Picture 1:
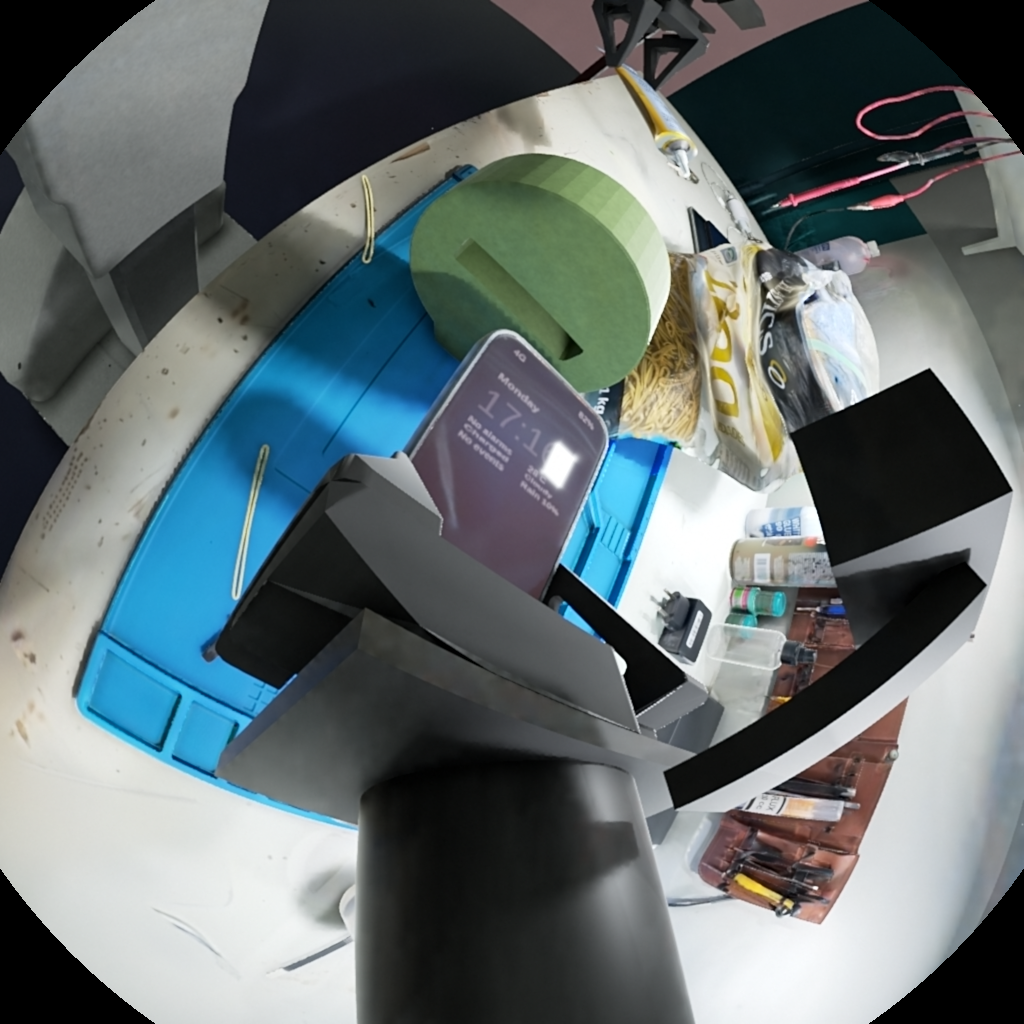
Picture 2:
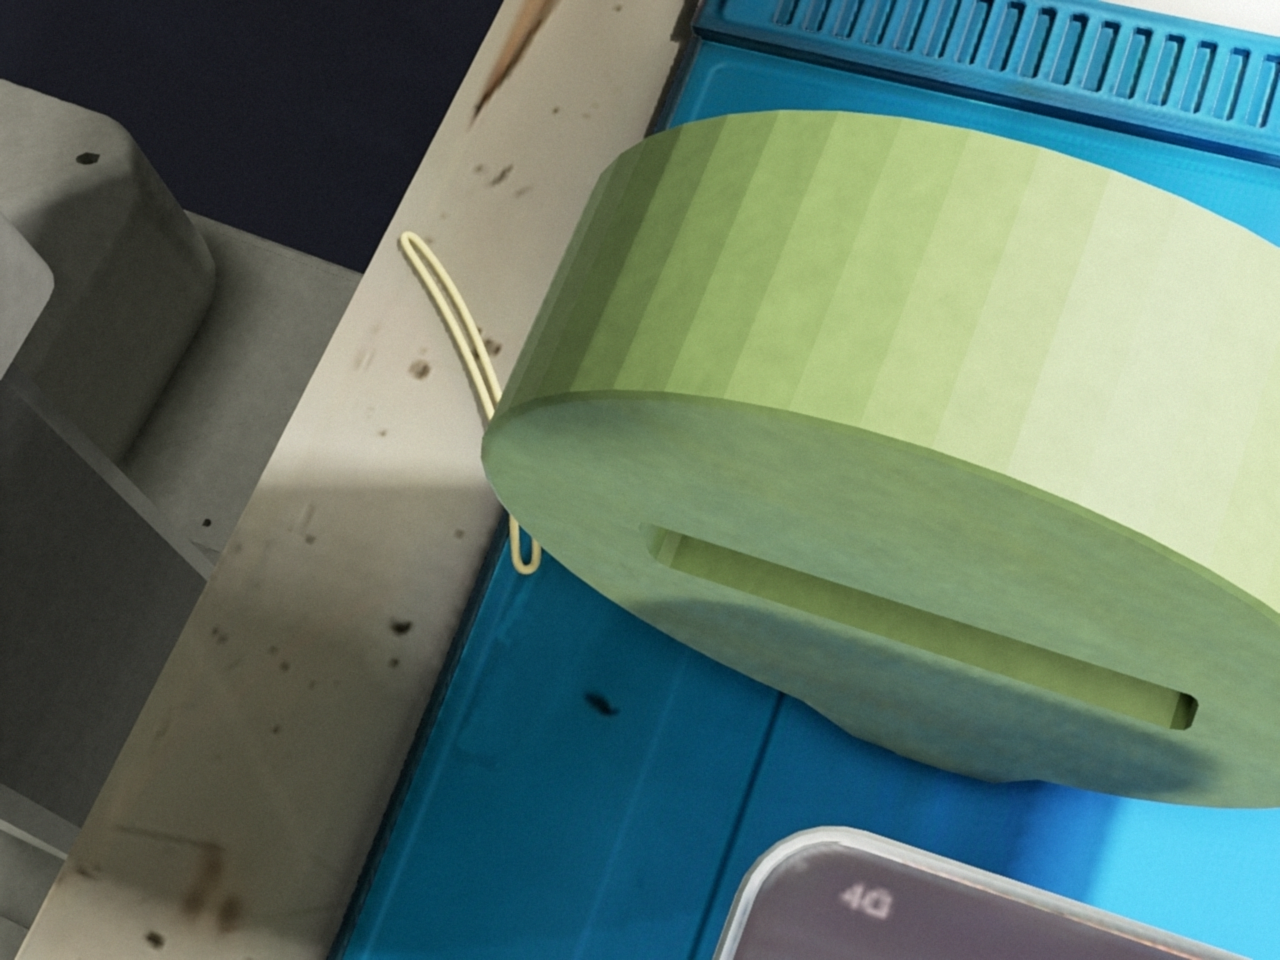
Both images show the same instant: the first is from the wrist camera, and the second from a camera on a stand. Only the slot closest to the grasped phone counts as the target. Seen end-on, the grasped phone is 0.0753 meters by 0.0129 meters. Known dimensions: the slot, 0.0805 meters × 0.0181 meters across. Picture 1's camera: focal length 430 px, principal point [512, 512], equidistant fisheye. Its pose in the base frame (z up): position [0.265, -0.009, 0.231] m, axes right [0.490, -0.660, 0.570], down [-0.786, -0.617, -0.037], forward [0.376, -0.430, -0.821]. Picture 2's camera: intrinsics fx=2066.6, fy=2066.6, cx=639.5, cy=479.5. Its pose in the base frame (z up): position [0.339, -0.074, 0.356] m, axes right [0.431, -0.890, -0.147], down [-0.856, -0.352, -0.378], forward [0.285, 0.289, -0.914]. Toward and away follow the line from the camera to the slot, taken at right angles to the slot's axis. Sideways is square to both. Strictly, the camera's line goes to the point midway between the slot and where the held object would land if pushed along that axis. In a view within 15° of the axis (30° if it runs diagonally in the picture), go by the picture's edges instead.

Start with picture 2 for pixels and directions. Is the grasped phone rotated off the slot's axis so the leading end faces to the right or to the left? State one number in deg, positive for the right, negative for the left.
-1

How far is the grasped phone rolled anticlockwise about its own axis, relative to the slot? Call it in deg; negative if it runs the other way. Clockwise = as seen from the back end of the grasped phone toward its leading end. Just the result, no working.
0

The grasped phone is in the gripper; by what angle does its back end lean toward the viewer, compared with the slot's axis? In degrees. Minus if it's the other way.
1

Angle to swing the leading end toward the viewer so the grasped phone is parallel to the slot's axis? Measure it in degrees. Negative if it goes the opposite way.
1

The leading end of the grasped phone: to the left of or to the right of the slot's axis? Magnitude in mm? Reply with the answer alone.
right, 29.6 mm

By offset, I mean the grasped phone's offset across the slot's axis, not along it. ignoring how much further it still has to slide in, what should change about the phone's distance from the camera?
make it farther

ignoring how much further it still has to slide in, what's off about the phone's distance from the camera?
it's too close
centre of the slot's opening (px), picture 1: [519, 302]
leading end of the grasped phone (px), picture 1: [555, 380]
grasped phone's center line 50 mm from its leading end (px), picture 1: [507, 469]
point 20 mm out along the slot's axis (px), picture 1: [500, 326]
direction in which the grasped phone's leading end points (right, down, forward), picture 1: [0.42, -0.84, 0.35]
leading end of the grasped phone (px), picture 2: [1057, 901]
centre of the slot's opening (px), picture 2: [909, 625]
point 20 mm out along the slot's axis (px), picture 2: [862, 757]
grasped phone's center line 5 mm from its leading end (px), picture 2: [1046, 939]
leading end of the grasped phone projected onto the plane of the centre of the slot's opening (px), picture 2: [1133, 663]
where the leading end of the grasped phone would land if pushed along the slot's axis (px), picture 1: [580, 335]
